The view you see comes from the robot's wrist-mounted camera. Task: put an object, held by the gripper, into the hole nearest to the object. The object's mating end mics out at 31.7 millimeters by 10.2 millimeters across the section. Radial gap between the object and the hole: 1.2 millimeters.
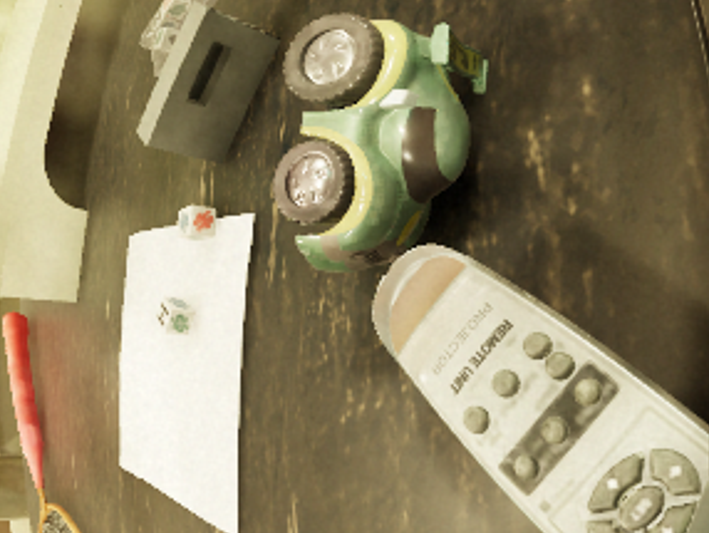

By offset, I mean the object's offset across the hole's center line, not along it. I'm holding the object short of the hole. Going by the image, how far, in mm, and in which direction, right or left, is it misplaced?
12.0 mm, left
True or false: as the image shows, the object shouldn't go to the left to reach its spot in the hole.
True
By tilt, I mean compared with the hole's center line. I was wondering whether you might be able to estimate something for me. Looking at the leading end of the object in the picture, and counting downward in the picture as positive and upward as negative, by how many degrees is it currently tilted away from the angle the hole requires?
-7°
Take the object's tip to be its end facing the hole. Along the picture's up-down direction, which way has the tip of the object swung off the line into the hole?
Upward
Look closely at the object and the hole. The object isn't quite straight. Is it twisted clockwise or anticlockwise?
clockwise
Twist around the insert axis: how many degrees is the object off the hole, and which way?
7°, clockwise
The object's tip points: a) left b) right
a
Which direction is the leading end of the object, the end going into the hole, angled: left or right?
left
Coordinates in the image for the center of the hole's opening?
(209, 74)
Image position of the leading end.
(395, 275)
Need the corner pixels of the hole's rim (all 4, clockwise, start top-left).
(213, 40), (233, 48), (205, 107), (185, 101)
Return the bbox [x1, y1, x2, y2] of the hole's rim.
[185, 40, 233, 107]
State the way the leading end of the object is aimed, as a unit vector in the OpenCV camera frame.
[-0.70, -0.61, 0.37]
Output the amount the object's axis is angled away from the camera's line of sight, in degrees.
60°
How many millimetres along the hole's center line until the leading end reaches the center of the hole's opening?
Hard to tell from this far: roughly 160 to 194 mm. A closer look would help.
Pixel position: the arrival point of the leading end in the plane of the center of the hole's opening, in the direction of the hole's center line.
(188, 85)
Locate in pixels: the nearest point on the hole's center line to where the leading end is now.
(428, 253)
